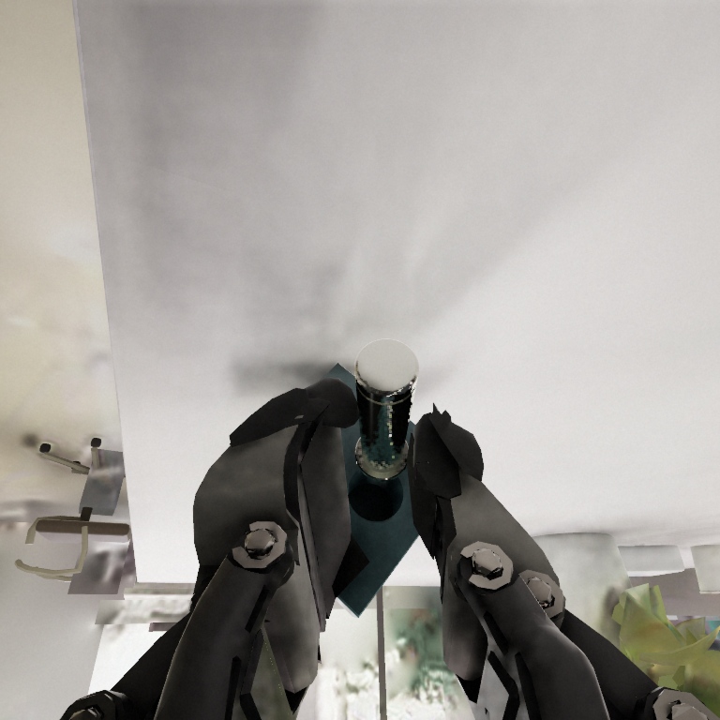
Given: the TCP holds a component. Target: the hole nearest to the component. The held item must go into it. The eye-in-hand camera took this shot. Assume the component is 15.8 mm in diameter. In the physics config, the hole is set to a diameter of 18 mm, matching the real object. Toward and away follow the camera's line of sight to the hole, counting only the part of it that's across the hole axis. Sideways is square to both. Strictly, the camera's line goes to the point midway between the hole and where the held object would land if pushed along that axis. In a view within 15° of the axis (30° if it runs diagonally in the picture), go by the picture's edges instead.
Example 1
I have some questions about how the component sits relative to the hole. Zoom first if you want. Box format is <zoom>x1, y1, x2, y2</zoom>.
<zoom>260, 350, 480, 570</zoom>
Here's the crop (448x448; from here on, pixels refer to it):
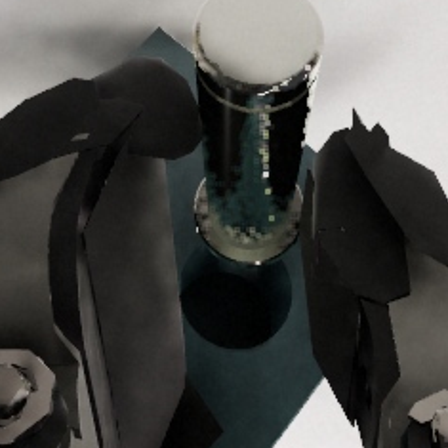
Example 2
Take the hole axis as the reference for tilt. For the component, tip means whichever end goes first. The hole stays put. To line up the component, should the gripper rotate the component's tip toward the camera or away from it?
Rotate the tip 3° toward the camera.
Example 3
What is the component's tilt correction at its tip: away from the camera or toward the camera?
The tip needs 3° toward the camera.
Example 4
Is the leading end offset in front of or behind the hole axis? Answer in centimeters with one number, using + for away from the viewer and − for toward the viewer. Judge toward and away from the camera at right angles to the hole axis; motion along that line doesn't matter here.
0.7
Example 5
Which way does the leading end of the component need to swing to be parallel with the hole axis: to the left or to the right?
Left
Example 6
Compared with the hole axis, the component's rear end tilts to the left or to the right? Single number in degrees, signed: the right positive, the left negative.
-5
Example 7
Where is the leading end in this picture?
x=248, y=214
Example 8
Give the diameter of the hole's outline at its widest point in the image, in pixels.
117 px
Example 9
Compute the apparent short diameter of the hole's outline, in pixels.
112 px
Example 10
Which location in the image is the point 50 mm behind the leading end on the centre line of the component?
x=256, y=69
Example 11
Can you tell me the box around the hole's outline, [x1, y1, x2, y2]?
[179, 233, 291, 349]
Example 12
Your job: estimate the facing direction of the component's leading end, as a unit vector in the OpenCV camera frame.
[0.03, 0.47, 0.88]
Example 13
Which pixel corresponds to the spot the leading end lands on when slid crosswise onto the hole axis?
x=247, y=261
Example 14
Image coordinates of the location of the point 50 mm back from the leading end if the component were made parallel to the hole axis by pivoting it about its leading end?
x=306, y=59
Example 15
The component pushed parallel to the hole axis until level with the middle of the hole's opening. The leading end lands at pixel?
x=236, y=246
